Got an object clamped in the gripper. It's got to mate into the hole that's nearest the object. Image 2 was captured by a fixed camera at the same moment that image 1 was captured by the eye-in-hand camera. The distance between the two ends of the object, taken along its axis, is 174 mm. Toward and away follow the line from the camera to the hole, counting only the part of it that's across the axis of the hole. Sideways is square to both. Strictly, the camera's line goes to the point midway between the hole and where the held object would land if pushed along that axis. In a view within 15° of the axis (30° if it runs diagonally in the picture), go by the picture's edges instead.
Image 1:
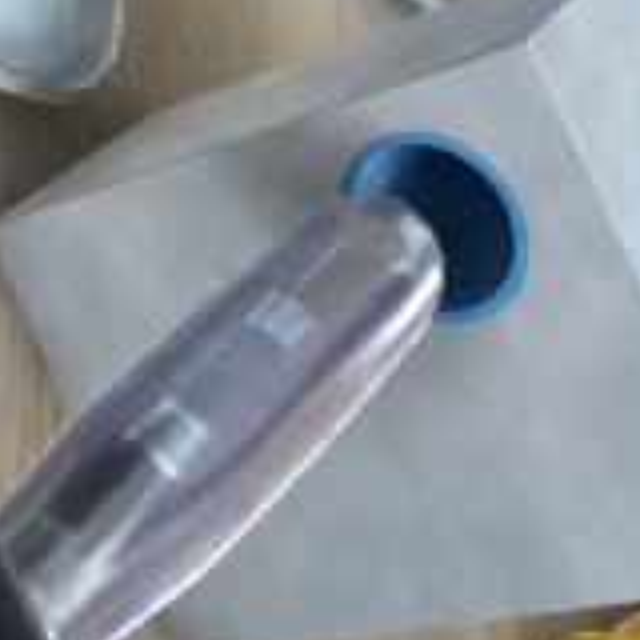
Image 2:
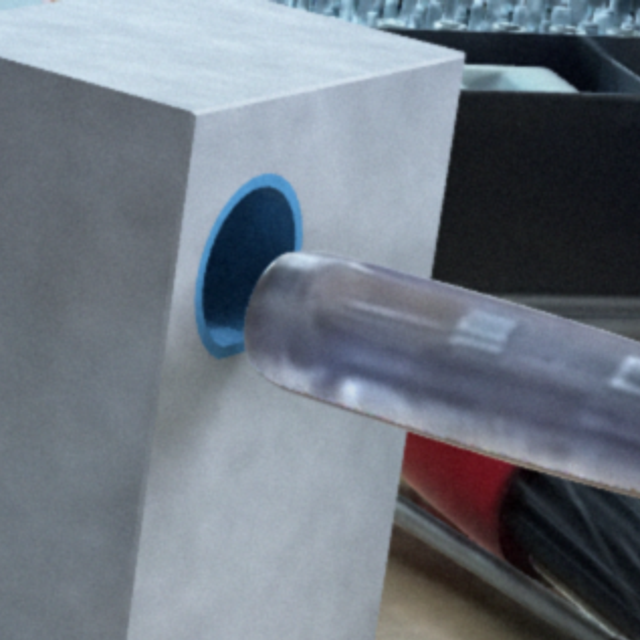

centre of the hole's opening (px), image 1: (430,228)
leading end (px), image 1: (385,250)
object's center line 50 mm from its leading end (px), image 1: (140,491)
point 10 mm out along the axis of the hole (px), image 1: (392,267)
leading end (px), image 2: (269,310)
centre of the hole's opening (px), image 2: (249,267)
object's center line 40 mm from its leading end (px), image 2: (567,401)
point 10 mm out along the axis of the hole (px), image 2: (321,289)
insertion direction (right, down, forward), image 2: [-0.82, -0.27, 0.50]
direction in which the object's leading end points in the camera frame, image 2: [-0.81, -0.26, 0.52]
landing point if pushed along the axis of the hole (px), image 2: (244,302)
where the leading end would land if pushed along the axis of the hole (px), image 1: (398,237)
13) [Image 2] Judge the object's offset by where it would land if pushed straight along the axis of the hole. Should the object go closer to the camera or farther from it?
Closer
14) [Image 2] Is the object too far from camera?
Yes
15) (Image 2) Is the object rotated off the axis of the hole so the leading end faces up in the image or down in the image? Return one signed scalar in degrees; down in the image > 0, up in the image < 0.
0.3
